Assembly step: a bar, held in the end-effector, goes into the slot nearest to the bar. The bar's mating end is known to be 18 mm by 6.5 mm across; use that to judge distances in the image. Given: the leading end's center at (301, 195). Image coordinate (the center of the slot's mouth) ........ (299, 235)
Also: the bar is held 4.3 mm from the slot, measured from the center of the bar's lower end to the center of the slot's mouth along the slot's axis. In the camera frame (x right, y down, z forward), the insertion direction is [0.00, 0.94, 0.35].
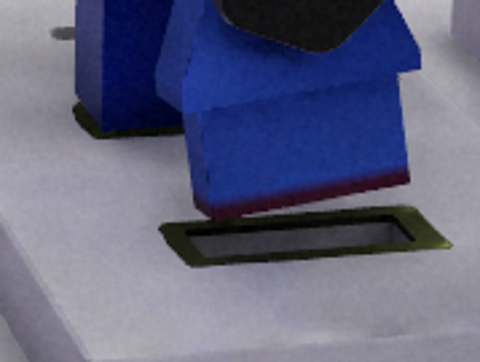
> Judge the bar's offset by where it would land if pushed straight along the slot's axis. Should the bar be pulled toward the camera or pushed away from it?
pushed

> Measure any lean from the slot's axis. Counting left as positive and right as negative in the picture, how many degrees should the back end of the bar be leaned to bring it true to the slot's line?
-8°

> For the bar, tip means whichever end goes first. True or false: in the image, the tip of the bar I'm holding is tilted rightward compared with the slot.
True

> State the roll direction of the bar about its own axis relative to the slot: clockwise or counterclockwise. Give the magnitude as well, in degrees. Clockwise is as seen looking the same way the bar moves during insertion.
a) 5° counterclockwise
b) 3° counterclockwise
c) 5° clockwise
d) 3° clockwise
b

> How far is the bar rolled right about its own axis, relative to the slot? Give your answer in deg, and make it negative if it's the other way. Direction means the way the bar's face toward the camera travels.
3

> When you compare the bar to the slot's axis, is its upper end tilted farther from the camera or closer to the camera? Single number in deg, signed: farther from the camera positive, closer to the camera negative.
5

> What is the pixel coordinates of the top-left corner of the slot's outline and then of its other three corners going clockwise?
(181, 229), (393, 213), (418, 241), (203, 258)

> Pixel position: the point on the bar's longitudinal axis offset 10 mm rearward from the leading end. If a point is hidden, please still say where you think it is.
(288, 83)

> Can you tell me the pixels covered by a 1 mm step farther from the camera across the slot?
3.8

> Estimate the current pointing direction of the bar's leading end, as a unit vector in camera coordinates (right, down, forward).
[0.13, 0.96, 0.26]

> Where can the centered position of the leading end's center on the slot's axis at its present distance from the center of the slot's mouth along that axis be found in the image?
(300, 188)

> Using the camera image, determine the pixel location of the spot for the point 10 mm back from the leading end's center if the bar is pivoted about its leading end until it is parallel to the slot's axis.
(304, 85)

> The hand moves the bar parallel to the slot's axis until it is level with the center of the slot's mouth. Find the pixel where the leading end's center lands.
(300, 242)
